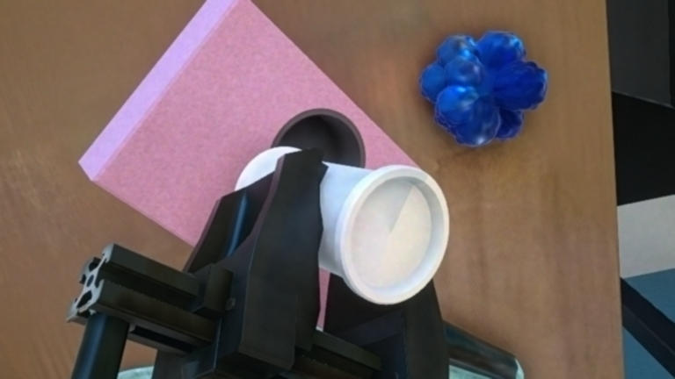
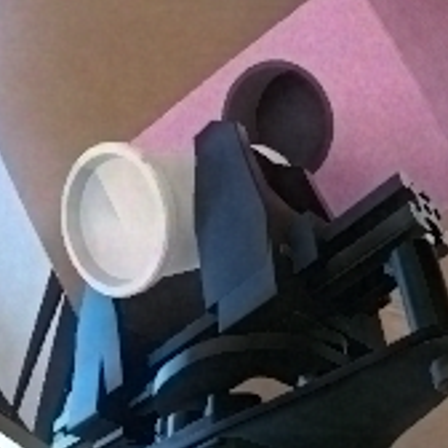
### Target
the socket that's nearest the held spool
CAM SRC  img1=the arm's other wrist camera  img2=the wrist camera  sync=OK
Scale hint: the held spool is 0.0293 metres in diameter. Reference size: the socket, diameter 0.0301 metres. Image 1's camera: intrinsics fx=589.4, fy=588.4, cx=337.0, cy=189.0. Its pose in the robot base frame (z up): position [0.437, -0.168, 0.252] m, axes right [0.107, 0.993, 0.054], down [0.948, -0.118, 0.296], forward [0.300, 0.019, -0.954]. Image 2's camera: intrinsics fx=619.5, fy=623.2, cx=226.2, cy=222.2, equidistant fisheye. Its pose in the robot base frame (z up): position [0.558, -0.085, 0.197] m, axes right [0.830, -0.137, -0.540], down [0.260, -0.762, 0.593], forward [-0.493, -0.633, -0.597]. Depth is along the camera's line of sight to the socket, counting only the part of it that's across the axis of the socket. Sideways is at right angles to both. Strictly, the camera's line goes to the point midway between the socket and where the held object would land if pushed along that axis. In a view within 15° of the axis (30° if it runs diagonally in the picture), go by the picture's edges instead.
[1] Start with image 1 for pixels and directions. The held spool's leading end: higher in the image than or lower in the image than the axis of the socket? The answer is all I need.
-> lower

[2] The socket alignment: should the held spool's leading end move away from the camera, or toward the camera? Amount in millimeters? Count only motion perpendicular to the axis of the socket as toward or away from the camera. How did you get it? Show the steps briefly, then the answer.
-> Image 1: leading end at (281, 200), socket at (318, 163)
Image 2: leading end at (252, 204), socket at (275, 124)
Let g be the gap along the axis, d the offset away from image 1's camera, and s the offset downward in image 1
s ≈ 13.9 mm
In image 1 it looks -5.9 mm out along the axis: 0.5 g + 0.87 d - 0.07 s = -5.9
In image 2 it looks 7.8 mm out along the axis: 0.48 g - 0.69 d - 0.54 s = 7.8
Solving: g = 13.0 mm, d = -13.1 mm
=> away, 13.1 mm

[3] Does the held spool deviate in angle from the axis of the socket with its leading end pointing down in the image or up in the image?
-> down

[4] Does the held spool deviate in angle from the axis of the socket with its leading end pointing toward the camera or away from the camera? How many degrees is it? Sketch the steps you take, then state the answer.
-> Leading end at (281, 200)
30 mm back along its center line: (345, 219)
If it were straight, that would be at (335, 229)
The difference has a component of 4.8 px away from the camera
At about 3.59 px/mm, that's 4.8 / 3.59 = 1.3 mm
Its tail end leans asin(1.3 / 30) = 2° that way, so its leading end points toward the camera
=> toward, 2 deg
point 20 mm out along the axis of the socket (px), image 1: (352, 176)
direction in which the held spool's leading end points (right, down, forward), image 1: [-0.57, -0.14, 0.81]
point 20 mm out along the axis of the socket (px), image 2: (234, 128)
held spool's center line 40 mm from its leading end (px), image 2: (143, 216)
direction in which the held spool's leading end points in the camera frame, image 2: [0.58, -0.08, 0.81]
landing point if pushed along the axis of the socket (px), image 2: (277, 196)
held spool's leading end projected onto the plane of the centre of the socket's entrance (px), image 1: (263, 190)

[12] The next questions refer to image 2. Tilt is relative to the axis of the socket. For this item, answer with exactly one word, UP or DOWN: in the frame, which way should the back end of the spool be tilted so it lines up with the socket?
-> DOWN

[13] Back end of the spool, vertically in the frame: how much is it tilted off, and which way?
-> 6°, up
